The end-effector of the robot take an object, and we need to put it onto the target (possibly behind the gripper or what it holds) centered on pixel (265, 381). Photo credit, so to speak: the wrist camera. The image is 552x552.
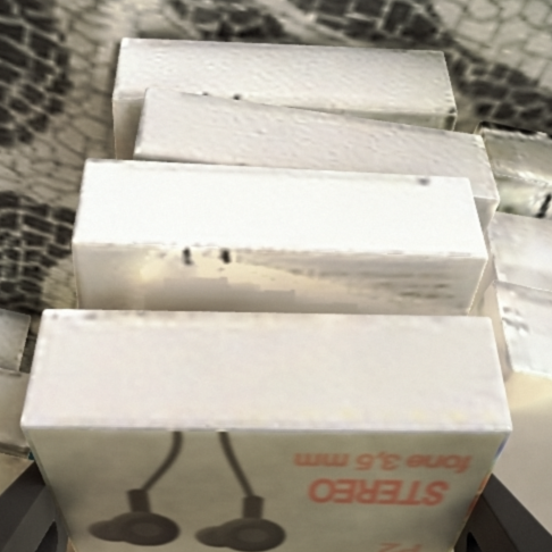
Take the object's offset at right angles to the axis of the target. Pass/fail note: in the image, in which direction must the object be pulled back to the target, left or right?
Right
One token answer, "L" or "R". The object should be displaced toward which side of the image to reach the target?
R
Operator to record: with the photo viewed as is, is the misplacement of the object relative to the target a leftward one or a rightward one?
Leftward
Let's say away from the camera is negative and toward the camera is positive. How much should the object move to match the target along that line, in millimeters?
-1.0 mm
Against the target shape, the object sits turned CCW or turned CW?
CCW
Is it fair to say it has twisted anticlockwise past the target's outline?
Yes
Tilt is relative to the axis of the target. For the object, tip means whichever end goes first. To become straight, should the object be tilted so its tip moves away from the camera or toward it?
It should be tilted so its tip moves away from the camera.
